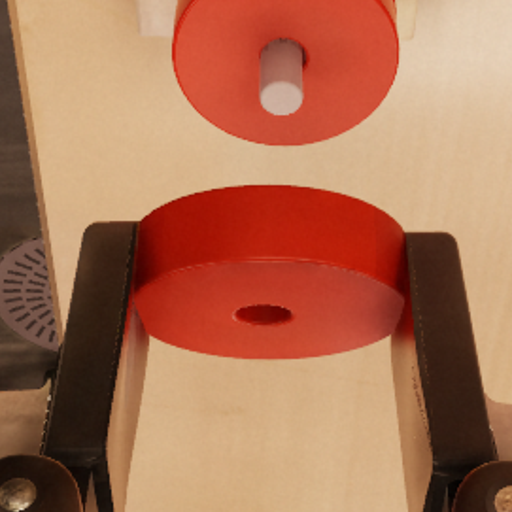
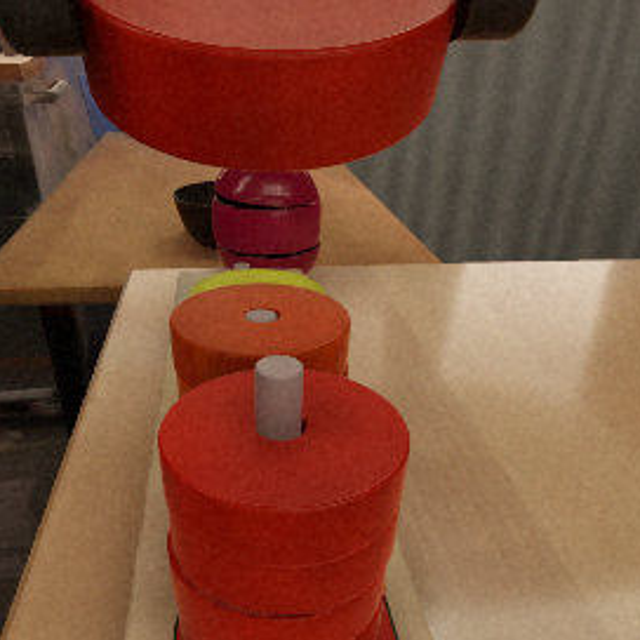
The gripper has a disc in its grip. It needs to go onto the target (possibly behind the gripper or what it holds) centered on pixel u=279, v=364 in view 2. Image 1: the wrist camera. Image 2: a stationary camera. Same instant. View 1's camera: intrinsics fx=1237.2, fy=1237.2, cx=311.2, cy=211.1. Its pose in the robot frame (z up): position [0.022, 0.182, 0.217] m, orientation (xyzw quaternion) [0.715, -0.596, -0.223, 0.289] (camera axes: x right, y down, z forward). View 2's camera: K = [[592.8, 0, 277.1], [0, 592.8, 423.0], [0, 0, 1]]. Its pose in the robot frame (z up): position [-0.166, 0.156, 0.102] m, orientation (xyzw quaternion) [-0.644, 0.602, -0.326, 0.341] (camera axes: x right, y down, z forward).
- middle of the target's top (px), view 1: [281, 99]
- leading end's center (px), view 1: [269, 244]
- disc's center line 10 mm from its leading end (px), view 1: [269, 314]
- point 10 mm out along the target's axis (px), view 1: [281, 140]
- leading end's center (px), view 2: [263, 75]
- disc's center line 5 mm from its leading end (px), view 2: [264, 23]
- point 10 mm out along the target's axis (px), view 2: [279, 295]
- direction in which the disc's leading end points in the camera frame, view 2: [-0.04, 0.57, 0.82]
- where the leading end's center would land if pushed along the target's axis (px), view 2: [264, 358]
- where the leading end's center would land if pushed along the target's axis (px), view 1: [269, 89]
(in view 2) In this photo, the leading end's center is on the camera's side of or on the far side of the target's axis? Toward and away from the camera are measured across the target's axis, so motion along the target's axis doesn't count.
far side
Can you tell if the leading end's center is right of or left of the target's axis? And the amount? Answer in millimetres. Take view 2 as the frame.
left, 2.0 mm
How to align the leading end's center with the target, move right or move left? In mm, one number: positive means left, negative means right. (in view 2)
-2.0
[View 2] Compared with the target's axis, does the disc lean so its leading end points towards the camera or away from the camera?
away
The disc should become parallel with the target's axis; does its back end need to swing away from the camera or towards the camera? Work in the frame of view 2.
away
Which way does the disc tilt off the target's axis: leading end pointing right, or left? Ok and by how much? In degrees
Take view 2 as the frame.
left, 2 degrees
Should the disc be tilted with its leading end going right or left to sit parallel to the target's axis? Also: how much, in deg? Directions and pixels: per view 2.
right, 2 degrees
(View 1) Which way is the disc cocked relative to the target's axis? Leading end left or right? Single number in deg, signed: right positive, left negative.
1
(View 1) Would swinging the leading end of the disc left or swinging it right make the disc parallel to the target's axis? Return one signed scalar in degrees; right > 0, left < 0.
-1
